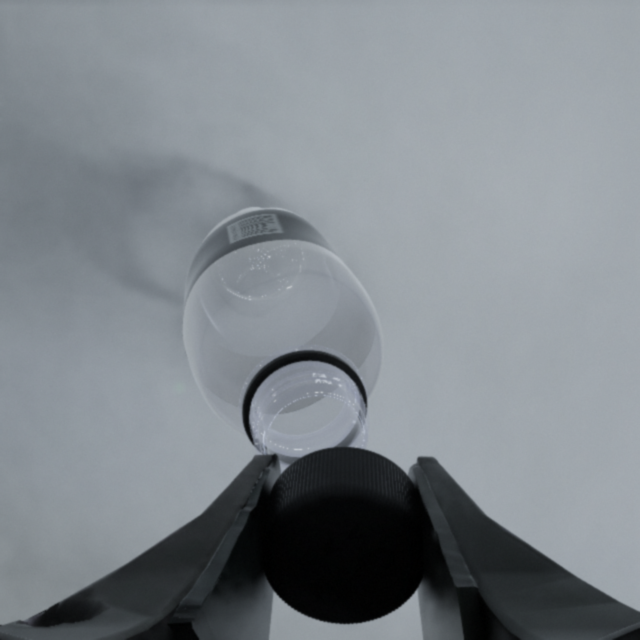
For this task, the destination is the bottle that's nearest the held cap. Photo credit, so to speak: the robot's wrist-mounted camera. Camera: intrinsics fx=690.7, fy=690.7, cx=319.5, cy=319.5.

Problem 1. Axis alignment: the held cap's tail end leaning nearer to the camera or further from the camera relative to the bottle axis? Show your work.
Leading end at (344, 513)
10 mm back along its center line: (343, 547)
If it were straight, that would be at (355, 546)
The difference has a component of 2.5 px nearer to the camera
At about 4.43 px/mm, that's 2.5 / 4.43 = 0.6 mm
Its tail end leans asin(0.6 / 10) = 3° that way, so its leading end points further from the camera
=> nearer

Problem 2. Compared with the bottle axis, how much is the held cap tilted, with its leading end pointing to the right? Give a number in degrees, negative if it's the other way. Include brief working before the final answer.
Leading end at (344, 513)
10 mm back along its center line: (343, 547)
If it were straight, that would be at (355, 546)
The difference has a component of 11.0 px to the left
At about 5.53 px/mm, that's 11.0 / 5.53 = 2.0 mm
Its tail end leans asin(2.0 / 10) = 12° that way, so its leading end points to the right
=> 12

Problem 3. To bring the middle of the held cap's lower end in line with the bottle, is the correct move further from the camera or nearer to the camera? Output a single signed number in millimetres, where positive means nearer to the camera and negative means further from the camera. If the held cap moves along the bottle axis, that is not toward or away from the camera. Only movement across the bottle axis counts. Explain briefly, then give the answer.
Leading end at (344, 513), bottle at (315, 440)
Gap along the axis ≈ 23.6 mm
Pushed straight on, it lands at (323, 450)
Its miss has a component of 11.4 px further from the camera
Scale that way ≈ 3.82 px/mm
Offset = 11.4 / 3.82 = 3.0 mm
=> 3.0

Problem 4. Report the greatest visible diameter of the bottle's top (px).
111

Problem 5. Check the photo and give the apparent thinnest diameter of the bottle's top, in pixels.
95

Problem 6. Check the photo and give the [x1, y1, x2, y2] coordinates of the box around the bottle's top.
[260, 391, 368, 487]

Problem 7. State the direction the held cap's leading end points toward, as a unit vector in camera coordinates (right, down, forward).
[0.04, -0.35, 0.94]

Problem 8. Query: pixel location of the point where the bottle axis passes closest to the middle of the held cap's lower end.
(335, 502)
